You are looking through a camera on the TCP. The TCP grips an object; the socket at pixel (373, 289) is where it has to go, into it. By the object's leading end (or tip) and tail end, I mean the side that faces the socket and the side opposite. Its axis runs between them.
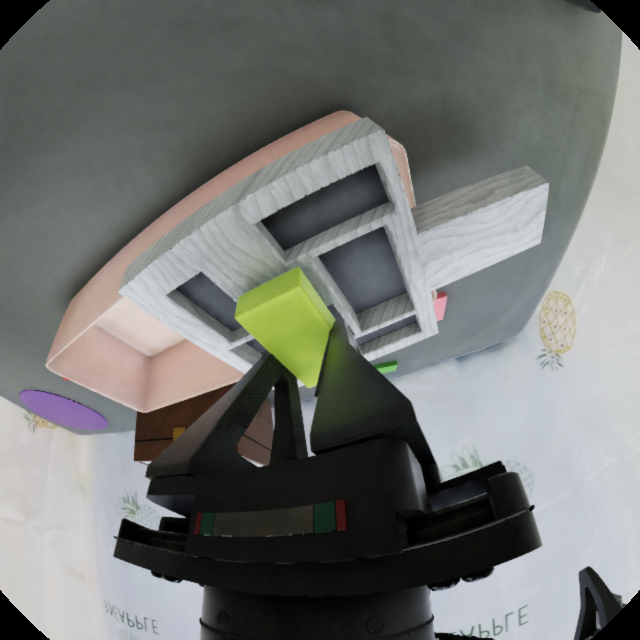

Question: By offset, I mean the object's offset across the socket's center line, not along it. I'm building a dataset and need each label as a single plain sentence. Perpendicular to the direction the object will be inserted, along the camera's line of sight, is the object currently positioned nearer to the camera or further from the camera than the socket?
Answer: It is positioned further from the camera.
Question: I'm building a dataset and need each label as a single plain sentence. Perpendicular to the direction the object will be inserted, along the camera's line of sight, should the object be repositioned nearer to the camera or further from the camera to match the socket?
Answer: It should be repositioned nearer to the camera.
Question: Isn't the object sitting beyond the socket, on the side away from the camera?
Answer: Yes
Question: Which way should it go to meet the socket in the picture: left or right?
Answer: Right
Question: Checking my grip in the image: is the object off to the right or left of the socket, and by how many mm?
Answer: Left, 34.5 mm
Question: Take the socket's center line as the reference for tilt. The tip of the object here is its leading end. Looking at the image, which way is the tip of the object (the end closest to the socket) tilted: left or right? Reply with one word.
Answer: right
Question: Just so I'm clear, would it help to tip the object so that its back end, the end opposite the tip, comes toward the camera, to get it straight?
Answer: No
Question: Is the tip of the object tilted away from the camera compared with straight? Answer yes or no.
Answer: yes
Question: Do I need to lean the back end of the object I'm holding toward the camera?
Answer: No.
